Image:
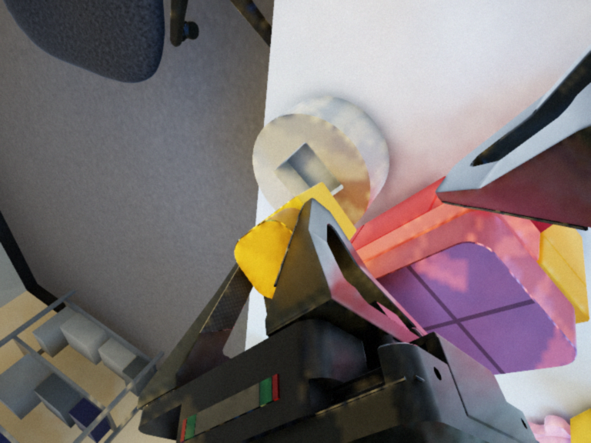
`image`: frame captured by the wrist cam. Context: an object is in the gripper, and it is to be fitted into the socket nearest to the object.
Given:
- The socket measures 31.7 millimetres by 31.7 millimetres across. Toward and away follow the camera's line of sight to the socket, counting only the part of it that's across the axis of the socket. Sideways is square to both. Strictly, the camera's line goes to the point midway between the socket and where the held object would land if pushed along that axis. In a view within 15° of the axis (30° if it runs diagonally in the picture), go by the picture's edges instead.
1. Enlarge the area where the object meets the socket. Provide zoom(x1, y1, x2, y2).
zoom(180, 100, 420, 340)
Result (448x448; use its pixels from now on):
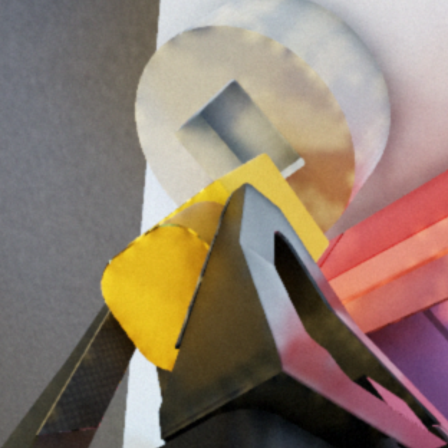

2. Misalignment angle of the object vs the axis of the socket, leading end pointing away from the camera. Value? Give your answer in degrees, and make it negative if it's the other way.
21

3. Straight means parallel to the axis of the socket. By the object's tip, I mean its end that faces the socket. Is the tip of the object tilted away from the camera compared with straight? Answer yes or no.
yes

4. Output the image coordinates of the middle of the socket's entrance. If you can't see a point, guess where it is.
(236, 148)

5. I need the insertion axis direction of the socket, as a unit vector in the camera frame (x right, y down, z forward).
[0.49, -0.53, 0.69]

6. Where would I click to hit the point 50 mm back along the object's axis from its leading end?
(186, 287)

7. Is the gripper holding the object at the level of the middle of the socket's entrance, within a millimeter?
no

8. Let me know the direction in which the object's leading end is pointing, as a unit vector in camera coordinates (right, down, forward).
[0.35, -0.26, 0.90]

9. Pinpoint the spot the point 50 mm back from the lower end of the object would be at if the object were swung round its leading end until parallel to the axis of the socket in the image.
(157, 341)

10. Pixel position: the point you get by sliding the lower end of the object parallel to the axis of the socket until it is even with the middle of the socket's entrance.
(281, 196)

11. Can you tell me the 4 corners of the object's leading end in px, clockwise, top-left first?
(183, 211), (265, 151), (331, 244), (245, 297)

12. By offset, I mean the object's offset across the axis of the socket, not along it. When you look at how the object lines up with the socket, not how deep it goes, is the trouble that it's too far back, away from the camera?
Yes

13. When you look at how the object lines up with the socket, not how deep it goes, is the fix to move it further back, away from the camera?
No

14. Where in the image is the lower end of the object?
(255, 227)

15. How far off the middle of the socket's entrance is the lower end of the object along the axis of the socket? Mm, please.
17 mm

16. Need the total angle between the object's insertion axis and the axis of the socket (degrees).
21°
